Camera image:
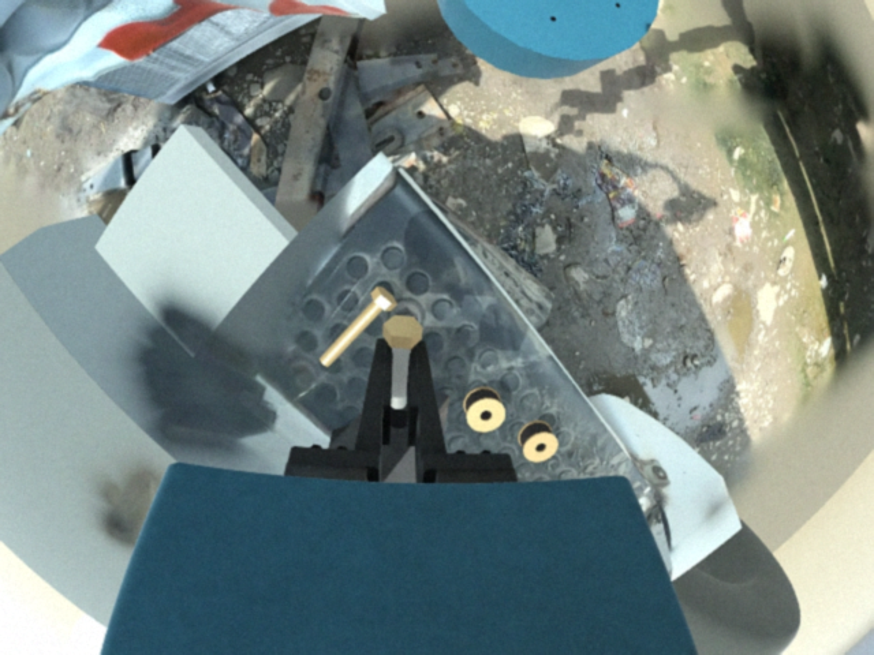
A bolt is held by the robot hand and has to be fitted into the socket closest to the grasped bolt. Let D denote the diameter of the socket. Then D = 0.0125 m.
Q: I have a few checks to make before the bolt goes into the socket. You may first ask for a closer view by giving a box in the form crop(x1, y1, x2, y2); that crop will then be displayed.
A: crop(320, 330, 460, 470)
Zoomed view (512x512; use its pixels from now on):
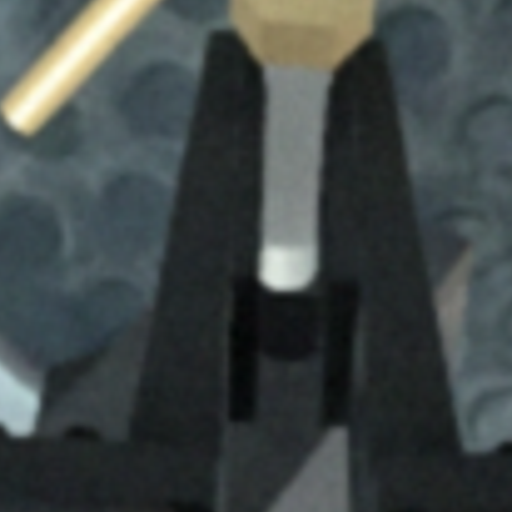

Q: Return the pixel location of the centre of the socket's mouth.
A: (288, 325)

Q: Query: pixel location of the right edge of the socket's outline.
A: (334, 326)

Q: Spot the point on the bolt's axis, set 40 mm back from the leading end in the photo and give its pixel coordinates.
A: (300, 26)

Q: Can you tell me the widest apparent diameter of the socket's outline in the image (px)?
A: 91 px

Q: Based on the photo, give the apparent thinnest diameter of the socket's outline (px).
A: 70 px

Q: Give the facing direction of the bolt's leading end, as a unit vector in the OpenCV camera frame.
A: [-0.10, 0.79, 0.60]

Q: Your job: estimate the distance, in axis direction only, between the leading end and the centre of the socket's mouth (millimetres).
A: 13.5 mm

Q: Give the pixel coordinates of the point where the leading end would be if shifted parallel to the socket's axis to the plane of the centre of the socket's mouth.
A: (283, 335)

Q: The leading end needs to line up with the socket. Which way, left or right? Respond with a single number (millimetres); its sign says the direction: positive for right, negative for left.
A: +0.7
